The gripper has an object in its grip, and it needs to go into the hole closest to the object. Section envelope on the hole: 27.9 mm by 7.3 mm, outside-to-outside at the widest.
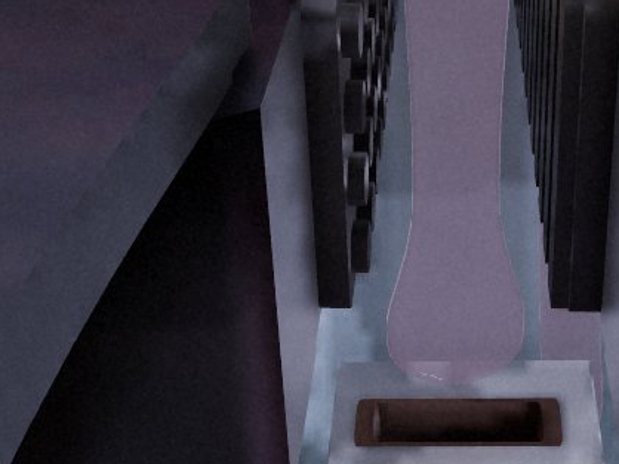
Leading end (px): (455, 380)
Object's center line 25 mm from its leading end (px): (455, 300)
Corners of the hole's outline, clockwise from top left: (375, 403), (541, 402), (544, 441), (371, 442)

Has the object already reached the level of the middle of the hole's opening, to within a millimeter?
Yes
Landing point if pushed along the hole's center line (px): (455, 383)
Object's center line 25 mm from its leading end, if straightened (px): (450, 274)

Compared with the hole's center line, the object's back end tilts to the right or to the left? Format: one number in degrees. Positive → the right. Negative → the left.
1.3

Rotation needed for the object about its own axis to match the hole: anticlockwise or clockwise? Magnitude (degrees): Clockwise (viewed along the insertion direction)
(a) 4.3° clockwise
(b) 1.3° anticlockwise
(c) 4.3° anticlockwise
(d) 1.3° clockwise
a

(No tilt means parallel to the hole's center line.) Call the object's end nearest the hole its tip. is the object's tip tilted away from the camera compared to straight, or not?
yes

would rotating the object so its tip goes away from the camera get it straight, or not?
no

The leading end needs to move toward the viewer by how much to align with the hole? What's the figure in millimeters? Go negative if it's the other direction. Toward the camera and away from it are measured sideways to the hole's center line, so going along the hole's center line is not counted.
7.5
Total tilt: 11.7°
